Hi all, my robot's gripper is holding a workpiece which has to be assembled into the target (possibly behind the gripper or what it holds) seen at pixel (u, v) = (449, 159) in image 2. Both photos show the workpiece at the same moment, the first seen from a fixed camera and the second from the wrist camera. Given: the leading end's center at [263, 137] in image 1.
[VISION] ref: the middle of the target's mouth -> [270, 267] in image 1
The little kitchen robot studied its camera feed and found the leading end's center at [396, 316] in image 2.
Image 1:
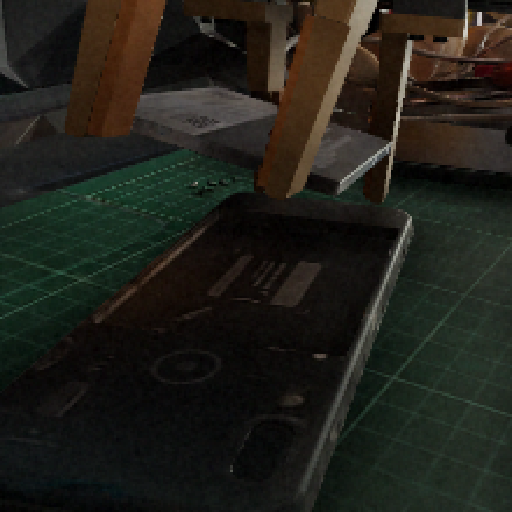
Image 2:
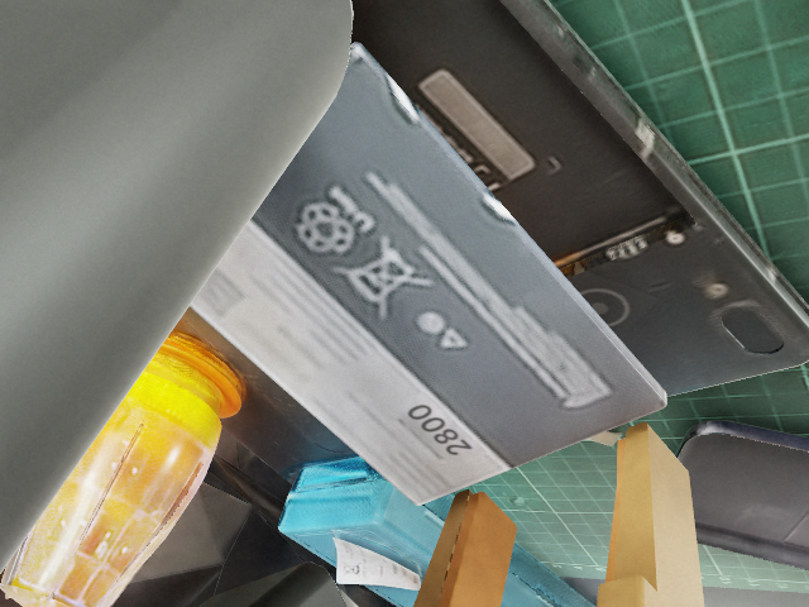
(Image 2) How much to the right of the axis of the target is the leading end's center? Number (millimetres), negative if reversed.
1
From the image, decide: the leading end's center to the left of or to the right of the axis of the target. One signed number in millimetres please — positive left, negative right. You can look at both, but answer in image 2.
-1
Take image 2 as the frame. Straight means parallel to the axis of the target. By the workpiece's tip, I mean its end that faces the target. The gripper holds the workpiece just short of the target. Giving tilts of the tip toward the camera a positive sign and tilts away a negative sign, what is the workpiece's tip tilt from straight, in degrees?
-14°
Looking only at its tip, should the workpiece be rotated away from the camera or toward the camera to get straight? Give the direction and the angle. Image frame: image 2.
Toward the camera, 14°
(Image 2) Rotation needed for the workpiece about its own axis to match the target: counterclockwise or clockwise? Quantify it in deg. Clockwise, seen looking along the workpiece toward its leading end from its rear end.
Counterclockwise, 1°
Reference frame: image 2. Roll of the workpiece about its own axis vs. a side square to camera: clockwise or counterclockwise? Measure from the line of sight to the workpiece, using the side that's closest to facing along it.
Clockwise
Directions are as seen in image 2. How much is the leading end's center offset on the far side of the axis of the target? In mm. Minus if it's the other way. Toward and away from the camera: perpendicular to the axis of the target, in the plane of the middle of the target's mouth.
3
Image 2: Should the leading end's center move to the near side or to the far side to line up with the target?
Near side
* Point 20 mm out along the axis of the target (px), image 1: [272, 201]
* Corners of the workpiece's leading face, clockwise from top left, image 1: [81, 116], [215, 96], [389, 153], [335, 199]
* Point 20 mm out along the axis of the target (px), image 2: [423, 229]
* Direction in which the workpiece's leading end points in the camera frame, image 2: [0.24, -0.60, 0.76]
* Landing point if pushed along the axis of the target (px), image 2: [449, 171]
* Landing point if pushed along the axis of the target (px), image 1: [260, 270]
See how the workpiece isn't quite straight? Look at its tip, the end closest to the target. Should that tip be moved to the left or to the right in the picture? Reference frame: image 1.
Right
